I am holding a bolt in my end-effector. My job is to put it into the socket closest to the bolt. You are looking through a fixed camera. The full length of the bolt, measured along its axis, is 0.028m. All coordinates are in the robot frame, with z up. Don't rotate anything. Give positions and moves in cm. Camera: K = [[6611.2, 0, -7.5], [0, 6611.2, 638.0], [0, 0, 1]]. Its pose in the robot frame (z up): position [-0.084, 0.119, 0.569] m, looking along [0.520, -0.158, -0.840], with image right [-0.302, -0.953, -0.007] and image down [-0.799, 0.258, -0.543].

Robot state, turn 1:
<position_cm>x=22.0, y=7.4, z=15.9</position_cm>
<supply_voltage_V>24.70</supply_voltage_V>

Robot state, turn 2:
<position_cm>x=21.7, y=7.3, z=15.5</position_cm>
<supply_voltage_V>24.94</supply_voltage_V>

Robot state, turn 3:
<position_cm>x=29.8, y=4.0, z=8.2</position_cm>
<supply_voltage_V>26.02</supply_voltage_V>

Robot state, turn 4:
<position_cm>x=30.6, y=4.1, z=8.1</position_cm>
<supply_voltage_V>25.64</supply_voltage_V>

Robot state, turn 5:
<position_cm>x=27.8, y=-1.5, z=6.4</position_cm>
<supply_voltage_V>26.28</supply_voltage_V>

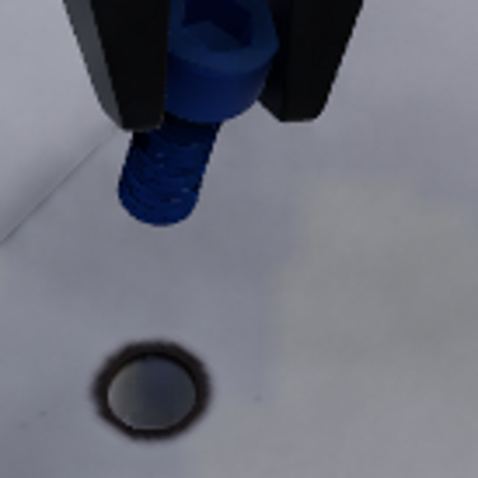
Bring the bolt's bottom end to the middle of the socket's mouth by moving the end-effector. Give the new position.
x=27.6, y=-1.5, z=3.3
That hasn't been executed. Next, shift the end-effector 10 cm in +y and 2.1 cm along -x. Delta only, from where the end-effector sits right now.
x=-2.1, y=10.0, z=0.0
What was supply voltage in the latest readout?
26.28 V
